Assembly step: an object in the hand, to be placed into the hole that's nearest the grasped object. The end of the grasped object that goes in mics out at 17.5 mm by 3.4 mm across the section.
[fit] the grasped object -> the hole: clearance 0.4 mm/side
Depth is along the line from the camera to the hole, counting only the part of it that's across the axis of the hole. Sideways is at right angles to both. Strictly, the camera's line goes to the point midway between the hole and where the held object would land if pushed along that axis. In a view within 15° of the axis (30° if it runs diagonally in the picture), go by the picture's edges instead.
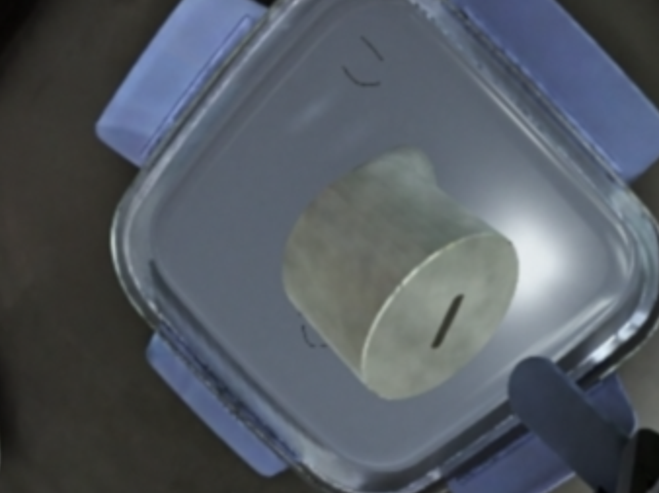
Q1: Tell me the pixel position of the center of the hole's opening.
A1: (447, 322)
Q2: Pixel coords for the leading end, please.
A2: (514, 370)
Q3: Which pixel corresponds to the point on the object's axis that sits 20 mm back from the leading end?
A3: (568, 421)
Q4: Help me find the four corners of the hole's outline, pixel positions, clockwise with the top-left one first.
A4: (455, 295), (465, 294), (439, 347), (429, 349)
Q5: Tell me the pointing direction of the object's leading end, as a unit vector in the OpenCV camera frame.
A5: [-0.61, -0.45, 0.65]
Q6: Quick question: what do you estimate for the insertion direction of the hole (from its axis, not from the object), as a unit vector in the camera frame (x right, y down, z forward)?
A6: [-0.67, -0.46, 0.58]
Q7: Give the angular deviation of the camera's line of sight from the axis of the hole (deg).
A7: 61°
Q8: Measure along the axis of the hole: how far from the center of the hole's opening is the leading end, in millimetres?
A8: 25 mm
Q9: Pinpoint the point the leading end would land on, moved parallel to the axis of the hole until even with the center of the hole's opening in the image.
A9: (449, 313)
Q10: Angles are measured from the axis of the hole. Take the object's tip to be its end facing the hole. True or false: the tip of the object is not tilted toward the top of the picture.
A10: False
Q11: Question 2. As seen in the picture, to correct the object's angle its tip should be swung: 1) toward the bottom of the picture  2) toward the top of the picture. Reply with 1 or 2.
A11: 1
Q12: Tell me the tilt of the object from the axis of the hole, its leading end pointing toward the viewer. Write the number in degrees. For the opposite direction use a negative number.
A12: -5
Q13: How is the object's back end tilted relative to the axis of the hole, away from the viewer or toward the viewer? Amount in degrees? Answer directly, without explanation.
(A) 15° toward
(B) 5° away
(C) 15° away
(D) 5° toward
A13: D
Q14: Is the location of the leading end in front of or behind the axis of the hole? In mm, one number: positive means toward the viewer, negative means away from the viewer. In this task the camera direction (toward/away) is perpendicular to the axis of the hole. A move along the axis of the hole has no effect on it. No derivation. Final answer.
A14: 2
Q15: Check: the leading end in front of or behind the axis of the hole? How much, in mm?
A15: in front, 2 mm
